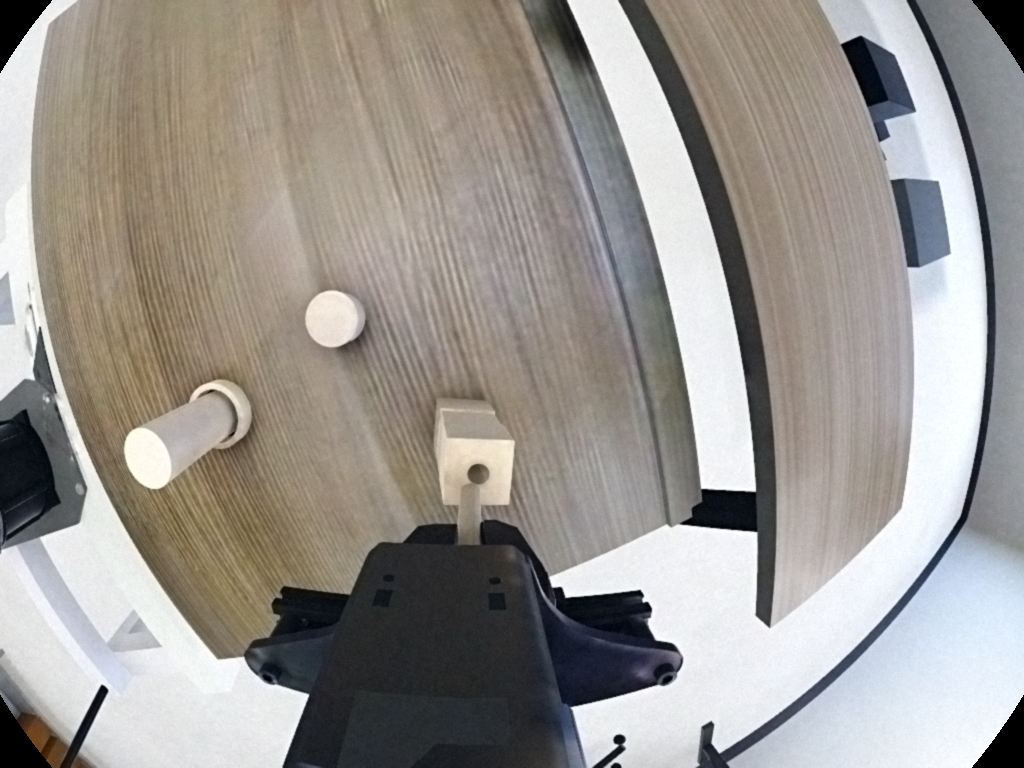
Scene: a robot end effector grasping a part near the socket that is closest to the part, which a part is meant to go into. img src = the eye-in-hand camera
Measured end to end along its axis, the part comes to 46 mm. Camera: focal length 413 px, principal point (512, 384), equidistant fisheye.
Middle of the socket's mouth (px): (478, 474)
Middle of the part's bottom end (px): (470, 491)
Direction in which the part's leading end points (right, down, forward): [-0.08, -0.26, 0.96]
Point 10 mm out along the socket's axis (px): (482, 483)
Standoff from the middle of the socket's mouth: 3 mm
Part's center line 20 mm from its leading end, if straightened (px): (477, 513)
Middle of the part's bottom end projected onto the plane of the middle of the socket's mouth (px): (469, 489)
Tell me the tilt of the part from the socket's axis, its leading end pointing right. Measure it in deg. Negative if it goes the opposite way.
9
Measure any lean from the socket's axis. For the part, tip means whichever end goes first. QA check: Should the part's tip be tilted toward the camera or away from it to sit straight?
The tip should be tilted 2° away from the camera.
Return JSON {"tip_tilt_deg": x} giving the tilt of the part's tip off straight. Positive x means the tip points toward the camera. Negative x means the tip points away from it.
{"tip_tilt_deg": 2}
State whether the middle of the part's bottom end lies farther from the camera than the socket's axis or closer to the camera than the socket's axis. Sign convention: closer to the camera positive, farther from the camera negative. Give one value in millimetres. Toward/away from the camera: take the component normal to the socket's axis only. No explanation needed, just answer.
-5
